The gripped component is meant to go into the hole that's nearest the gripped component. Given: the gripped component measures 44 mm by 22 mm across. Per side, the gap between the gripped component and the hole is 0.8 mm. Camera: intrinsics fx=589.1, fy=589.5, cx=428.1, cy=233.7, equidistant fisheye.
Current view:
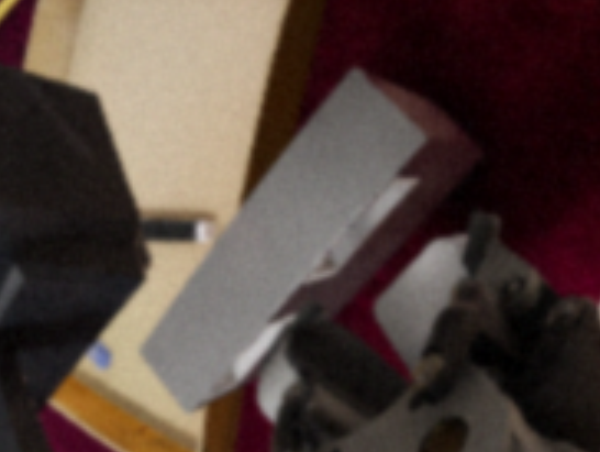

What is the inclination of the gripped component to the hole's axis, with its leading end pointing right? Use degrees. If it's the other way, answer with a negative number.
10
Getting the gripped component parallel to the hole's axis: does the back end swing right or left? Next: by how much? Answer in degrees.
10 deg right
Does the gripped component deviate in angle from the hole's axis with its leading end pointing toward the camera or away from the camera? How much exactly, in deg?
10 deg away
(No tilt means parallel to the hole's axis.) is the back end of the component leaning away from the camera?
no
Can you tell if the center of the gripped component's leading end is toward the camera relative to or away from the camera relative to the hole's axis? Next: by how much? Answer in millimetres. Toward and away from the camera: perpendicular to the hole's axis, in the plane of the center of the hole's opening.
Can't tell exactly from this view: probably between 20 mm toward and 3 mm away. I'd look again from closer, or from another side.
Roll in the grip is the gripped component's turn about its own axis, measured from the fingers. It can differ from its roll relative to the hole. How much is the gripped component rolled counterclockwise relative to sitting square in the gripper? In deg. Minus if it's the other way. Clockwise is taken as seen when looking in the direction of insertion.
17
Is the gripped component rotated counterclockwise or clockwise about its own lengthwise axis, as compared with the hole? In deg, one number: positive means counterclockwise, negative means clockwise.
16
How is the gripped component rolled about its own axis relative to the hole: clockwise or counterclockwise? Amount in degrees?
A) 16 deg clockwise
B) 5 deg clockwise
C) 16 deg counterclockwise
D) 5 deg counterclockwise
C
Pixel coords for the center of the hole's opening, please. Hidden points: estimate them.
(362, 230)
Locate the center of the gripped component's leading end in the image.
(422, 267)
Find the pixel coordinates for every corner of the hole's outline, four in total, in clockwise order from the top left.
(390, 185), (412, 185), (338, 267), (310, 276)
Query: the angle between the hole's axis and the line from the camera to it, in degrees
77
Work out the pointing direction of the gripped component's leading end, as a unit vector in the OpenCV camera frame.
[-0.53, -0.78, 0.33]
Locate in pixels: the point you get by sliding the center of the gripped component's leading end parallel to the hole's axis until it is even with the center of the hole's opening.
(372, 216)
